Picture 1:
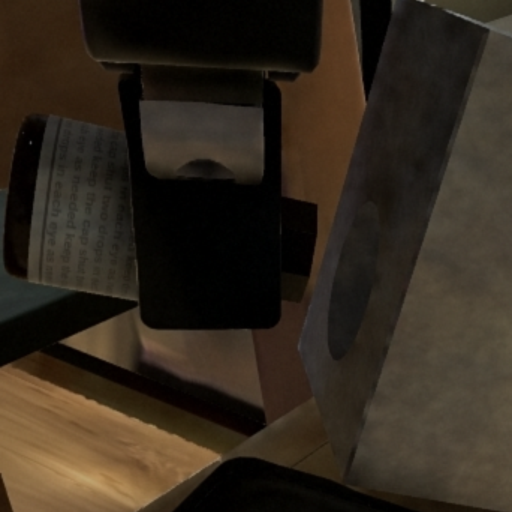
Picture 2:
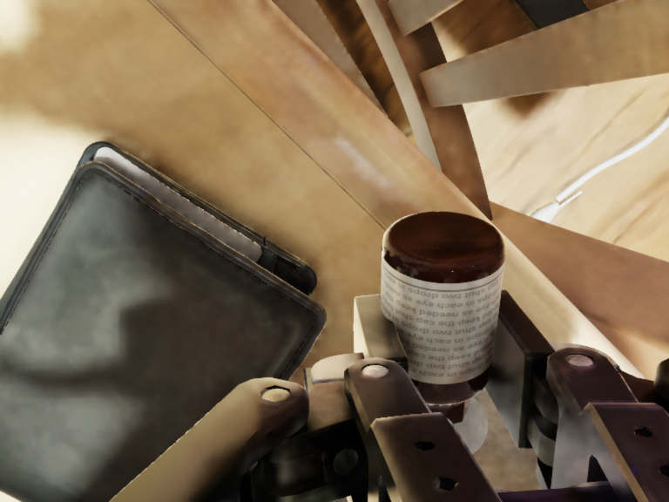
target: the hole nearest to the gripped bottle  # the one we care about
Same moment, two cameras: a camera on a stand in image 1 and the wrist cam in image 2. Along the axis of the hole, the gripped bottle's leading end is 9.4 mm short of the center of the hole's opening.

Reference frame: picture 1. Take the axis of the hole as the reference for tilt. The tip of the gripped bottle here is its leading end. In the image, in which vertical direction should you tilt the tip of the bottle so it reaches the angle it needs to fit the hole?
Down
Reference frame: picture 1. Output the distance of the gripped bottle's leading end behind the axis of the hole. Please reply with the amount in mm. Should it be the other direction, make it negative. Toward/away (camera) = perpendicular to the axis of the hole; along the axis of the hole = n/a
-1.7
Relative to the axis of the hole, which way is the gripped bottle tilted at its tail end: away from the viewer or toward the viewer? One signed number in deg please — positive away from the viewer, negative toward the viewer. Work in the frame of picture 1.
+1
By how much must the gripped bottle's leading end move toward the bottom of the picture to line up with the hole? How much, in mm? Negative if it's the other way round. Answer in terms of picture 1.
+2.8
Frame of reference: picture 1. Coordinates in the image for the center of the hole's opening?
x=351, y=281
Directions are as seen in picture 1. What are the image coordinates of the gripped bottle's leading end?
x=306, y=253
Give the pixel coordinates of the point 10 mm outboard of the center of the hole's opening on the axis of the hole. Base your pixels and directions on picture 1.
x=297, y=267
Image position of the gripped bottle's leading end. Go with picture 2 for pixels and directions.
x=432, y=402
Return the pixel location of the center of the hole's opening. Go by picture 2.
x=431, y=419
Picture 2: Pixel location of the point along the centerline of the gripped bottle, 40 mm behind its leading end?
x=442, y=263
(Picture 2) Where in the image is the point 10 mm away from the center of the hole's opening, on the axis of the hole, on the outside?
x=433, y=391
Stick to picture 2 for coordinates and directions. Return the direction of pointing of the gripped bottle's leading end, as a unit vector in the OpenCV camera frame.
[0.02, 0.87, 0.50]
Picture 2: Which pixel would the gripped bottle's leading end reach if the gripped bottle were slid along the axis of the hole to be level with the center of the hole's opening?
x=430, y=429
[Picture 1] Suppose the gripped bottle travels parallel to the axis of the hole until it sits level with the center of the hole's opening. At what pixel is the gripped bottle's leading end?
x=357, y=266
